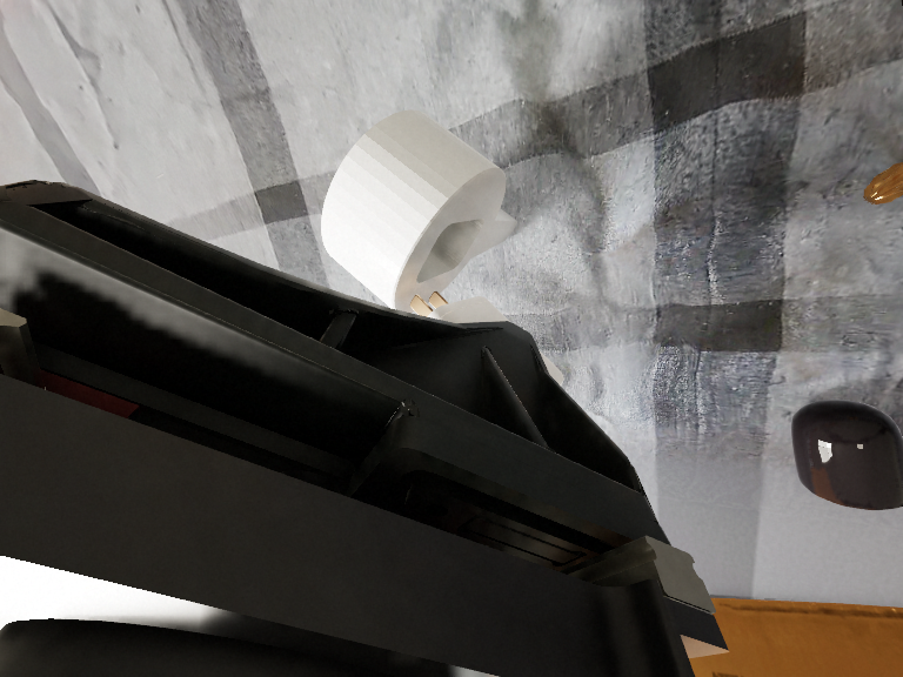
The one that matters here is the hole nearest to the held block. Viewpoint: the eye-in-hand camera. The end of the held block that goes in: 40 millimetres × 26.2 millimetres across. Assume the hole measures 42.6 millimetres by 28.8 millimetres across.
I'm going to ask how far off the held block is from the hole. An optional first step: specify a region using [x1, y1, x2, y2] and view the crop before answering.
[290, 160, 520, 390]
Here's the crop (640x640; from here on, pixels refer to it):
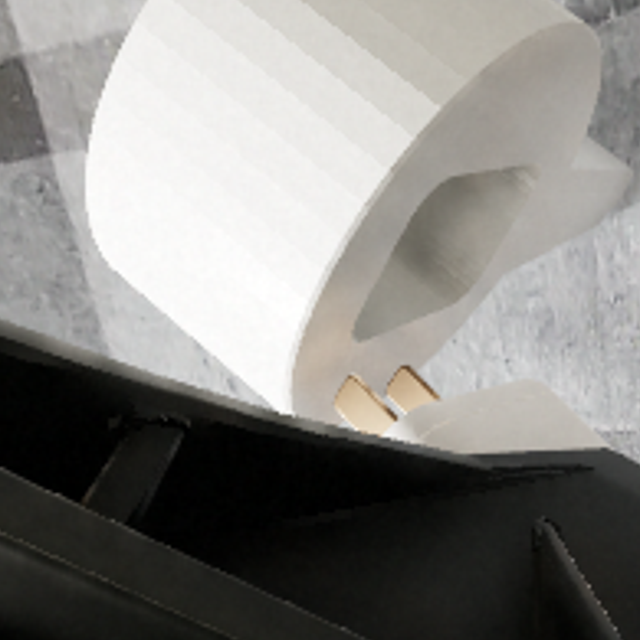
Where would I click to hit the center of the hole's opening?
(452, 249)
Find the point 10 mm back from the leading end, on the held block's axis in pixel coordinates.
(413, 427)
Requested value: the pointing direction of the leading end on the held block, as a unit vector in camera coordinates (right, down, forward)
[-0.66, -0.71, 0.25]
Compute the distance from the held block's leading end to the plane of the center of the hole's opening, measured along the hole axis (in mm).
4.9
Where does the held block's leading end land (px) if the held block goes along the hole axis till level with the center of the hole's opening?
(345, 361)
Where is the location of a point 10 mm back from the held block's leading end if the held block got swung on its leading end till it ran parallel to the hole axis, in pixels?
(419, 423)
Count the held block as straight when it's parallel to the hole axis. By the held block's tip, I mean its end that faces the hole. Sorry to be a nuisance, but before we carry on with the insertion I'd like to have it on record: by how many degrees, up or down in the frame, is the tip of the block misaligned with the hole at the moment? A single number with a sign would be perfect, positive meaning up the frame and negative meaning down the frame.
+5°
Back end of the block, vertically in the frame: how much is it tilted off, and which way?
5°, down
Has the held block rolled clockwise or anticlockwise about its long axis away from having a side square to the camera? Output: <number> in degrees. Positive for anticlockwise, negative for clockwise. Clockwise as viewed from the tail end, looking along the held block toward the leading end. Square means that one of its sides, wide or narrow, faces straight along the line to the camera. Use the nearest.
32
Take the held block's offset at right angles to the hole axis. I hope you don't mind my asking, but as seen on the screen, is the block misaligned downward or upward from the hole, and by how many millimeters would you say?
Downward, 23.4 mm
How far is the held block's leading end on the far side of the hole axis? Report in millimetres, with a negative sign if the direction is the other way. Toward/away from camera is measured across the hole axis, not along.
-7.4
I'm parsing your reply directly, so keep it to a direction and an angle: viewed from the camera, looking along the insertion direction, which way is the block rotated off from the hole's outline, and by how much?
clockwise 2°
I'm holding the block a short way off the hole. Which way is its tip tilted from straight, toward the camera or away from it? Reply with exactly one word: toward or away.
away
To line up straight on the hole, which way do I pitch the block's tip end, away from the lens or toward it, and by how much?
Toward the lens, 7°
